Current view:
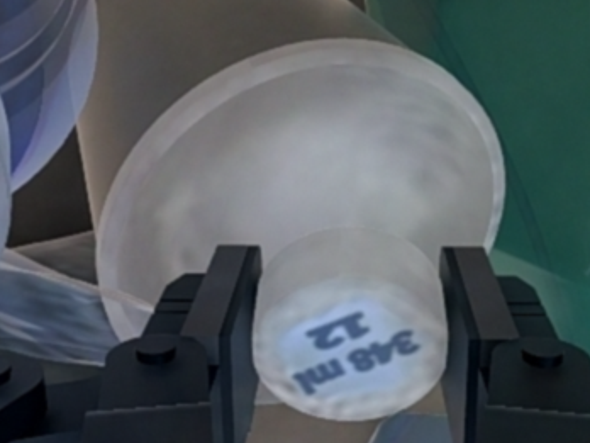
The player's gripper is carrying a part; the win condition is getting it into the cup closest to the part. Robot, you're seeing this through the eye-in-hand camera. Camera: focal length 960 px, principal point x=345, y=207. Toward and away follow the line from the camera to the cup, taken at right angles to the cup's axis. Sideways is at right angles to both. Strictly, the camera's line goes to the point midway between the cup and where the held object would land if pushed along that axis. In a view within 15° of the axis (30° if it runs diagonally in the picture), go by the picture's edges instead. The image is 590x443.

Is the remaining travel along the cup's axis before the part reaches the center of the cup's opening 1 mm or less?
No
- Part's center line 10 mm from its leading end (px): x=350, y=340
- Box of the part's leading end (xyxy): [256, 223, 442, 366]
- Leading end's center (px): x=349, y=298
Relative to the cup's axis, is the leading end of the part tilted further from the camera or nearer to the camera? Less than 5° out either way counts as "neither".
Further
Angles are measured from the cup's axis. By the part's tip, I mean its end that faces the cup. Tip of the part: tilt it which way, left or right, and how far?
19.4° to the left
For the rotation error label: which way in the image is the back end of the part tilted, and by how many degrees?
Left, 19.4°
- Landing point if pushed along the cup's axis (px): x=318, y=246
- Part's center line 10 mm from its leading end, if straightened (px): x=373, y=337
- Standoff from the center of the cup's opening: 15 mm
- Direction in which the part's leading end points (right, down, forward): [0.00, -0.57, 0.82]
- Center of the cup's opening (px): x=317, y=246
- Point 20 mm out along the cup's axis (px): x=359, y=317
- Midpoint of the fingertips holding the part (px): x=350, y=316
